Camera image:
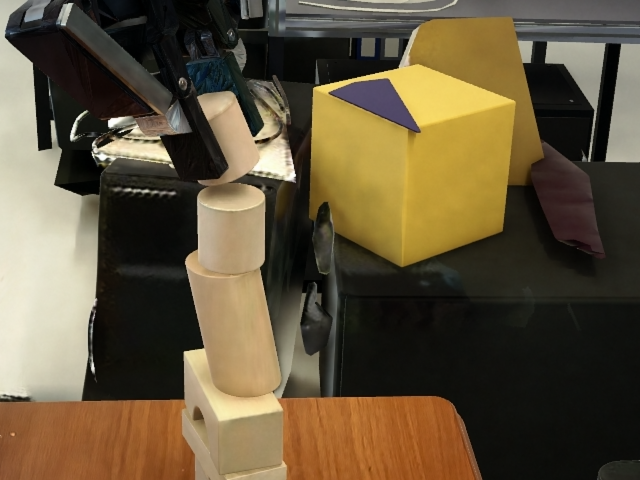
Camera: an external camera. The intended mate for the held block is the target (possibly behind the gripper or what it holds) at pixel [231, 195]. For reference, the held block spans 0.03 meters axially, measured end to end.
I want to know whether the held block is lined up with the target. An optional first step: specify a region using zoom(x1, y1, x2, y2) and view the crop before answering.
zoom(140, 70, 300, 230)
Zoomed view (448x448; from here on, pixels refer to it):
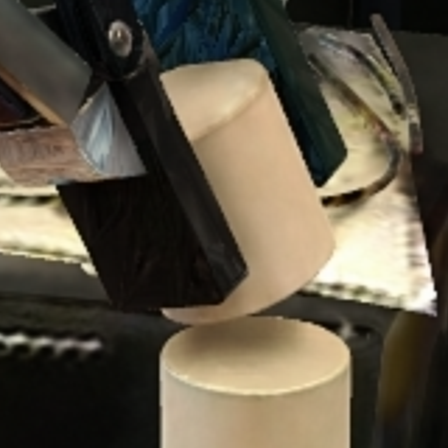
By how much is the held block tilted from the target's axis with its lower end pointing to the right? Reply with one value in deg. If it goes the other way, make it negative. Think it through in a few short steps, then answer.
Lower end at (248, 274)
20 mm back along its center line: (199, 161)
If it were straight, that would be at (248, 149)
The difference has a component of 49.4 px to the left
At about 6.74 px/mm, that's 49.4 / 6.74 = 7.3 mm
Its top leans asin(7.3 / 20) = 21° that way, so its lower end points to the right
So: +21
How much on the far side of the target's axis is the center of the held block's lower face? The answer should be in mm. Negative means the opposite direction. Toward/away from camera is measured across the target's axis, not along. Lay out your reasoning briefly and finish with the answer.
Lower end at (248, 274), target at (256, 351)
Gap along the axis ≈ 8.0 mm
Pushed straight on, it lands at (248, 322)
Its miss has a component of 28.7 px further from the camera
Scale that way ≈ 2.6 px/mm
Offset = 28.7 / 2.6 = 11.0 mm
So: +11.0
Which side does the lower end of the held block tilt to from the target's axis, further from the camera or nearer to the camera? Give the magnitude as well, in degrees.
4 degrees further
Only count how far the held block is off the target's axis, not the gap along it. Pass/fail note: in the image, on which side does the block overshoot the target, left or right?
Left
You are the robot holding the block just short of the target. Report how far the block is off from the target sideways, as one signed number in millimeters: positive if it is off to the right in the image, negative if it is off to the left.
-1.3 mm
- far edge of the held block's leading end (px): (246, 234)
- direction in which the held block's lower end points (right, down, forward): [0.33, 0.81, 0.48]
